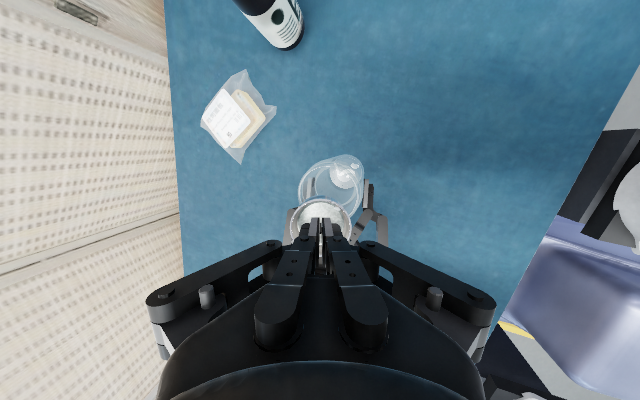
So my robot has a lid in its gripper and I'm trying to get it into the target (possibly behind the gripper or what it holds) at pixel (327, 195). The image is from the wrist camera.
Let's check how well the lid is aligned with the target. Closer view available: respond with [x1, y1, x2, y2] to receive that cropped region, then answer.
[260, 120, 430, 290]
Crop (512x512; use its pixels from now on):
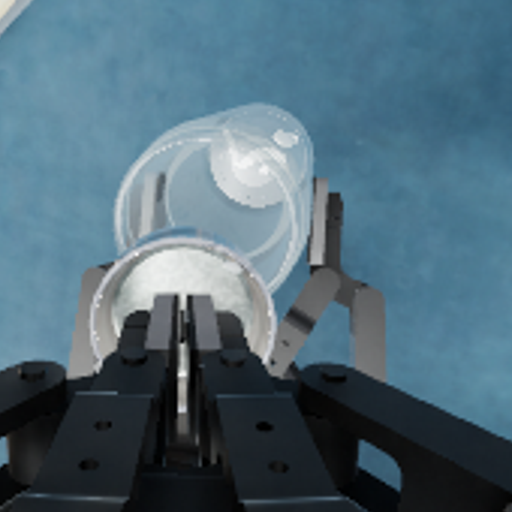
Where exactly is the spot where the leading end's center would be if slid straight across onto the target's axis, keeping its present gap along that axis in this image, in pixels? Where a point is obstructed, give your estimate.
[194, 240]
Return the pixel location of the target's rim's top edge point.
[204, 143]
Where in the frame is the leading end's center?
[183, 300]
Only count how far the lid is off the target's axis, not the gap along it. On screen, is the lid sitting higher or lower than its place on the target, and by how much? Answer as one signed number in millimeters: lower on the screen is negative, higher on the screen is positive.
-19.5 mm
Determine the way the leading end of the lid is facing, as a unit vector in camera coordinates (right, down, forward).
[0.01, -0.25, 0.97]
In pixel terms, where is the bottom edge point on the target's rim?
[202, 306]
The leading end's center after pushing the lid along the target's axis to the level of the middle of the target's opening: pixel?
[192, 284]
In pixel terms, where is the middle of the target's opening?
[203, 228]
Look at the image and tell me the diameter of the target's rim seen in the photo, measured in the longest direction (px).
168
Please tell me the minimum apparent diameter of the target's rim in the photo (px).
159
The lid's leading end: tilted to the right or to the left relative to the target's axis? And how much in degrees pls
12.1° left
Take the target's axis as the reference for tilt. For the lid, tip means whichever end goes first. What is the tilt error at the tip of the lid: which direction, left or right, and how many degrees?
Left, 12.1°
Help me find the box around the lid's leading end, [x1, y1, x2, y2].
[106, 225, 260, 371]
